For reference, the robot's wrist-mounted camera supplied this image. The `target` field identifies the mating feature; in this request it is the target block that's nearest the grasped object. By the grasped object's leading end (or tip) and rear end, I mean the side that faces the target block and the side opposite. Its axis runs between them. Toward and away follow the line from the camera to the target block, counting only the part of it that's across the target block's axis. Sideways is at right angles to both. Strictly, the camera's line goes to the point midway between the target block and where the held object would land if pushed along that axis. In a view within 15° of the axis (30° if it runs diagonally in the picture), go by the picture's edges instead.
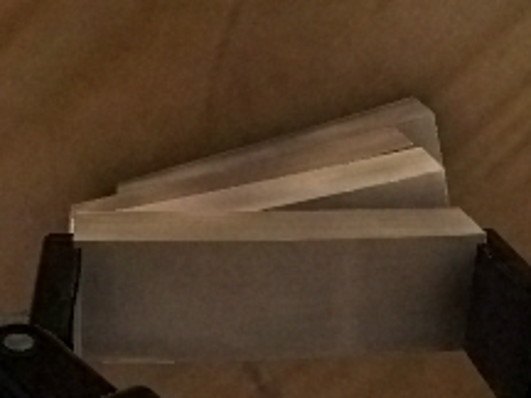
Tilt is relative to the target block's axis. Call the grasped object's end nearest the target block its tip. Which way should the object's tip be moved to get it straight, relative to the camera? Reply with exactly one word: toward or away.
toward
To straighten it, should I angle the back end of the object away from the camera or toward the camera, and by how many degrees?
Away from the camera, 2 degrees
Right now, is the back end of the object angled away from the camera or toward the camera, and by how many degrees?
Toward the camera, 2 degrees
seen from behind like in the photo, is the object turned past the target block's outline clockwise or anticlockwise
clockwise
